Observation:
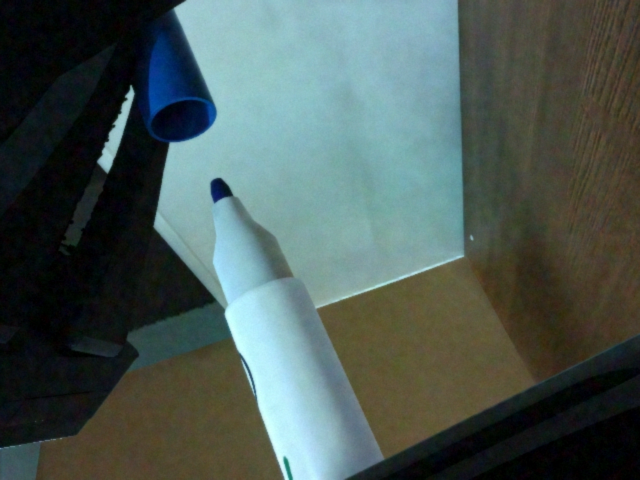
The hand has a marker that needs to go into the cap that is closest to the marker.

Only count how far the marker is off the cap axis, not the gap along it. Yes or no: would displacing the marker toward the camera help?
No
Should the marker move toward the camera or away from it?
away
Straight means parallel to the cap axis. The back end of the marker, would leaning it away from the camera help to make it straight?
Yes
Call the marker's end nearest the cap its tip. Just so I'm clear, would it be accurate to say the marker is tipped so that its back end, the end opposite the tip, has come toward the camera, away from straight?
Yes
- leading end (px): x=215, y=179
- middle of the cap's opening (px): x=182, y=120
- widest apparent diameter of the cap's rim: 63 px
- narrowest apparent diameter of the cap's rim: 37 px
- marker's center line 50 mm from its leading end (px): x=313, y=417
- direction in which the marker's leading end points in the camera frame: [-0.40, -0.84, 0.38]
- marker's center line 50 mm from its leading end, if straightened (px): x=309, y=420
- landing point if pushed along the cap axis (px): x=189, y=113
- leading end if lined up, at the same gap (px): x=207, y=186
